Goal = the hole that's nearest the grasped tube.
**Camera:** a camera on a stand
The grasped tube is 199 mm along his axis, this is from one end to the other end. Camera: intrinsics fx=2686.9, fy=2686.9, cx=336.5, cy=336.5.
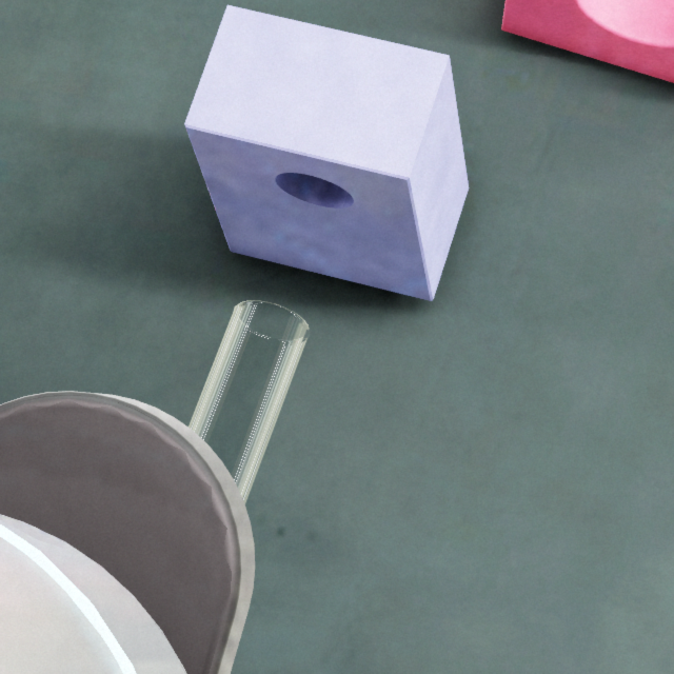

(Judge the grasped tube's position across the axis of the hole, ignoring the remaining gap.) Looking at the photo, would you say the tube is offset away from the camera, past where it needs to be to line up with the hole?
Yes
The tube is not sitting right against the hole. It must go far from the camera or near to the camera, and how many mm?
Near to the camera, by 3 mm.
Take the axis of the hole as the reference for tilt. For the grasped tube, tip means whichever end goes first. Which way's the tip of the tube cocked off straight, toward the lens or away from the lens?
Away
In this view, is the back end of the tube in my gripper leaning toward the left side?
Yes
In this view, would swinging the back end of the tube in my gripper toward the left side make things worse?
Yes
